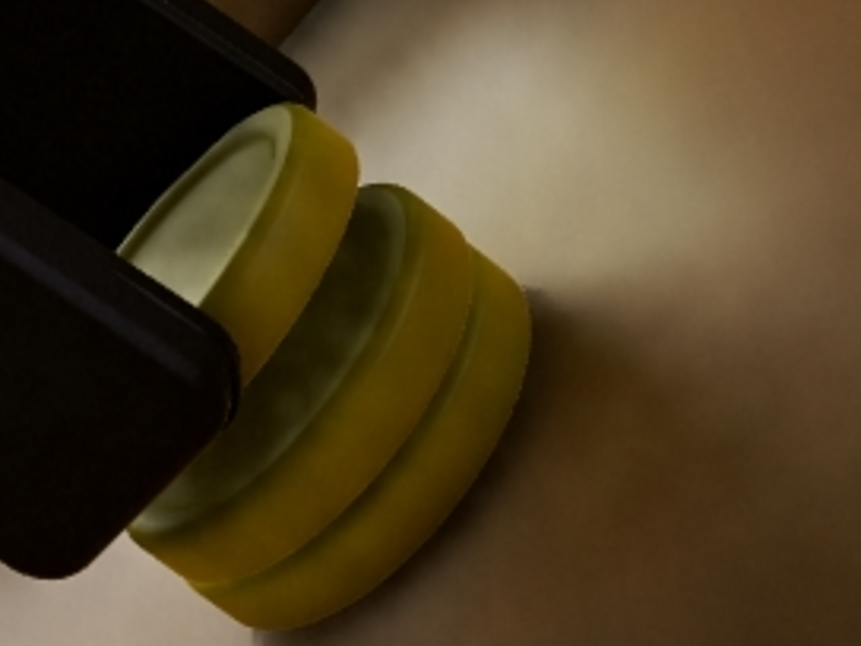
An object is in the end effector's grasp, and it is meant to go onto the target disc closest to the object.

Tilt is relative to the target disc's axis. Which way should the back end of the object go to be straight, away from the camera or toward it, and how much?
Toward the camera, 4 degrees.
